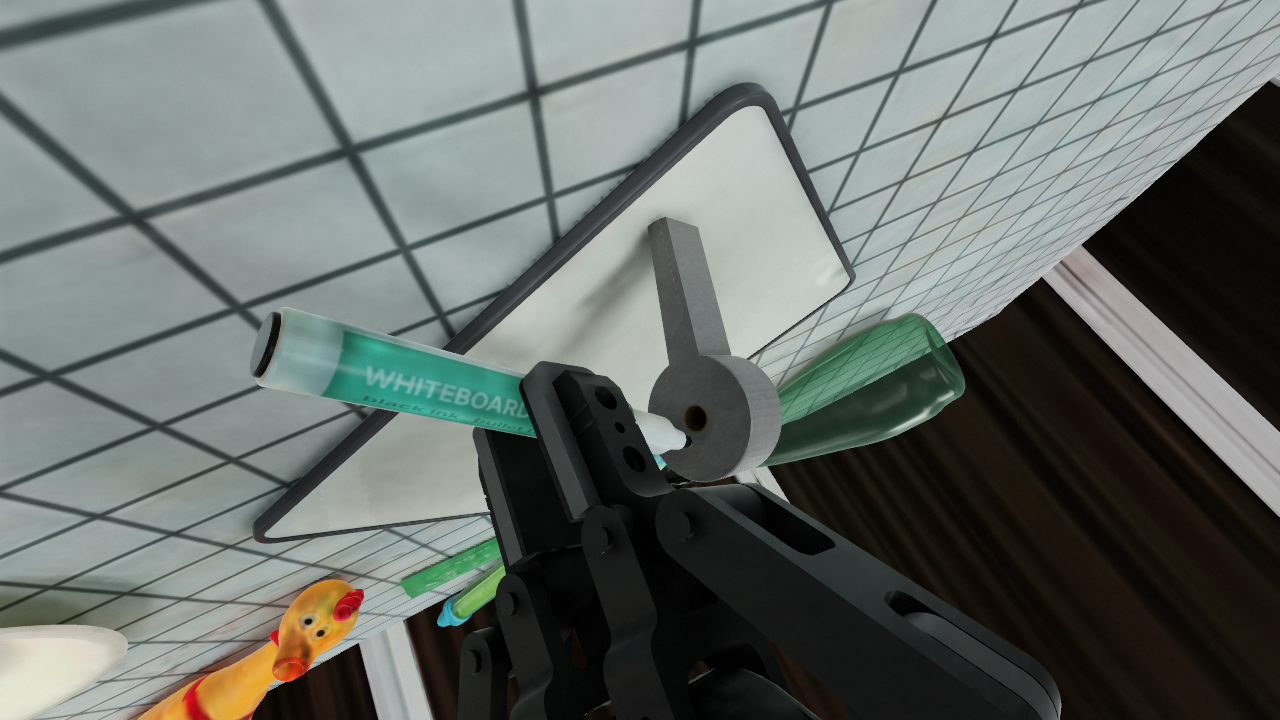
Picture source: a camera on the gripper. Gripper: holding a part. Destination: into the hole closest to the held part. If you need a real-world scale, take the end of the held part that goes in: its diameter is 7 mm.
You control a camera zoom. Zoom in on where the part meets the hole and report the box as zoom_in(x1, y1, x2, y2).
zoom_in(600, 380, 740, 520)
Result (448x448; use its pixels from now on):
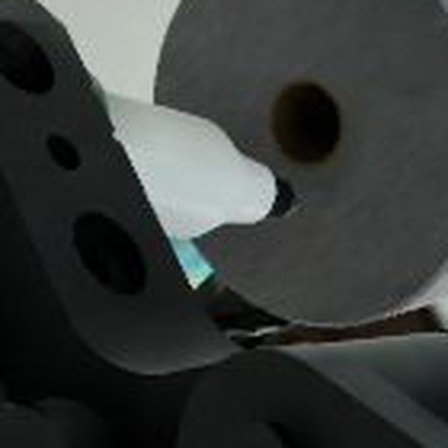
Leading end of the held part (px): (294, 202)
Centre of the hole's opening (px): (305, 123)
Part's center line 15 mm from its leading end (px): (199, 180)
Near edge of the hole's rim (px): (339, 116)
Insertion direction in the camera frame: [0.65, 0.00, 0.76]
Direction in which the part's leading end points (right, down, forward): [0.69, 0.25, 0.68]
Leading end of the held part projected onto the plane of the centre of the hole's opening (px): (313, 198)
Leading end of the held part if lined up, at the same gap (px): (286, 125)
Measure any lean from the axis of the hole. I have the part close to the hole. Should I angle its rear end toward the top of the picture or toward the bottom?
Bottom
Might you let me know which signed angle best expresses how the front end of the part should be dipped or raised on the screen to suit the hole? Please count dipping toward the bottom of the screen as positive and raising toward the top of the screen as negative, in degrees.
-15°
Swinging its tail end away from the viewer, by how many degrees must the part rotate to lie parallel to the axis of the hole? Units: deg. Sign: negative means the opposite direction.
-1
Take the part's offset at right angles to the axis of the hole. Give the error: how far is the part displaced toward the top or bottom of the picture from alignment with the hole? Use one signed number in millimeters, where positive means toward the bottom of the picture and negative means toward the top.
+7.9 mm
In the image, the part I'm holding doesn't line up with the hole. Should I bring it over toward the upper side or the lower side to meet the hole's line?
upper
